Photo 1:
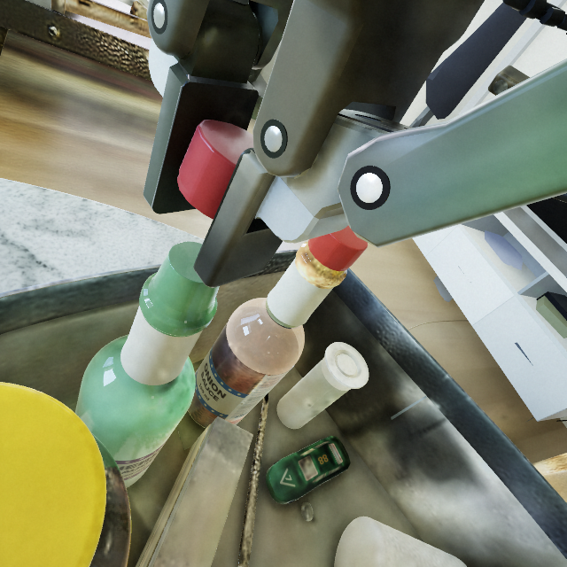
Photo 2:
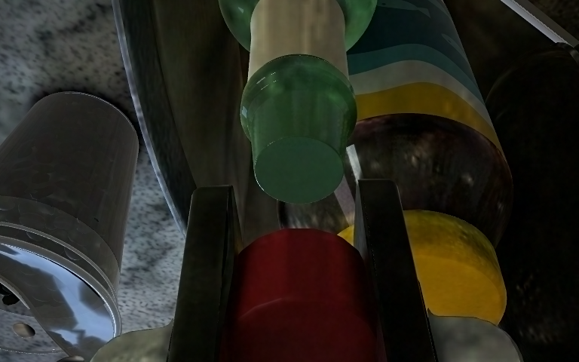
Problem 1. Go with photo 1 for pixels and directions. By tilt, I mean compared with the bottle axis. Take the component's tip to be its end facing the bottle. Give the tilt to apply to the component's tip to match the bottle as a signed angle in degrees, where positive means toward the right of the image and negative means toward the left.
+4°
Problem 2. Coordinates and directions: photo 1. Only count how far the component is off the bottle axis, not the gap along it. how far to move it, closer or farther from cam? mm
farther, 1.4 mm
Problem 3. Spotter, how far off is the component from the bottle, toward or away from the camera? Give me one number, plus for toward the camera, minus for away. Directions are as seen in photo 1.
+1.4 mm
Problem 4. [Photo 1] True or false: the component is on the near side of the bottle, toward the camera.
True
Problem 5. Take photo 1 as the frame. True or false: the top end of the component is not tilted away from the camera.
False
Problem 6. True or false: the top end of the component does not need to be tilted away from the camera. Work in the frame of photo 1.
True
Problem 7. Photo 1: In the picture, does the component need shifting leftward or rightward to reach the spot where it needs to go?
It needs shifting rightward.
